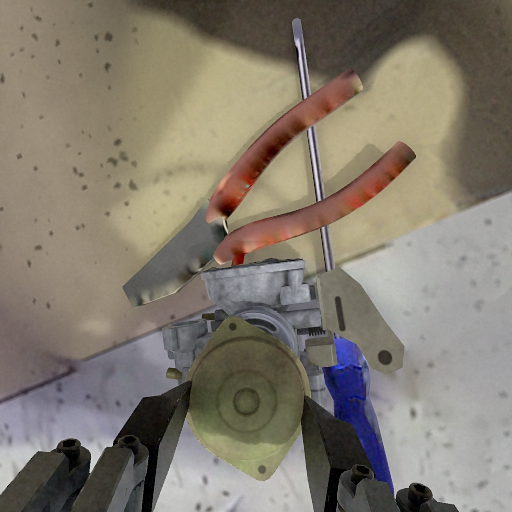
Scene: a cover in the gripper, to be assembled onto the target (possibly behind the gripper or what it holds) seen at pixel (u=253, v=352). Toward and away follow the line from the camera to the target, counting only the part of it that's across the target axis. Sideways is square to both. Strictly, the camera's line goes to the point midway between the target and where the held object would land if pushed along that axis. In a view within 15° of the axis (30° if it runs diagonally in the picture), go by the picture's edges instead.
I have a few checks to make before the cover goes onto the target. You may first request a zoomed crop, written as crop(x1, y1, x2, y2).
crop(80, 272, 320, 512)
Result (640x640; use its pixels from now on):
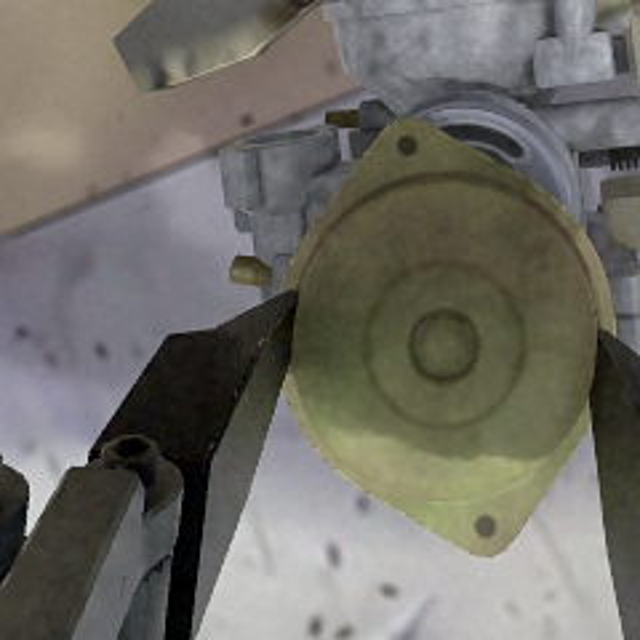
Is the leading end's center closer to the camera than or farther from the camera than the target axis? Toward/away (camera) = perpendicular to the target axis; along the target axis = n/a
Farther
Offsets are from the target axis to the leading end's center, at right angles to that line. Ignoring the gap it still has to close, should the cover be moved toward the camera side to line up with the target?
Yes
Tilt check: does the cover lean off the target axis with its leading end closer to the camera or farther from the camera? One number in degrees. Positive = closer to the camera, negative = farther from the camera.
-10
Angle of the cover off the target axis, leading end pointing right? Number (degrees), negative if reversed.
-3
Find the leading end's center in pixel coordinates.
(445, 329)
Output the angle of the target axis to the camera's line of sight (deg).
14
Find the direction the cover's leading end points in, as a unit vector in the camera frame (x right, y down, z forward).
[-0.01, 0.16, 0.99]
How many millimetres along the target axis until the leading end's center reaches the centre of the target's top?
Can't tell exactly when looking along the axis: about 0 to 11 mm. A side view would help.
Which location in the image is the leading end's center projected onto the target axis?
(460, 220)
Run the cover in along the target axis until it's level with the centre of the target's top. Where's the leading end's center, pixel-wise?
(449, 319)
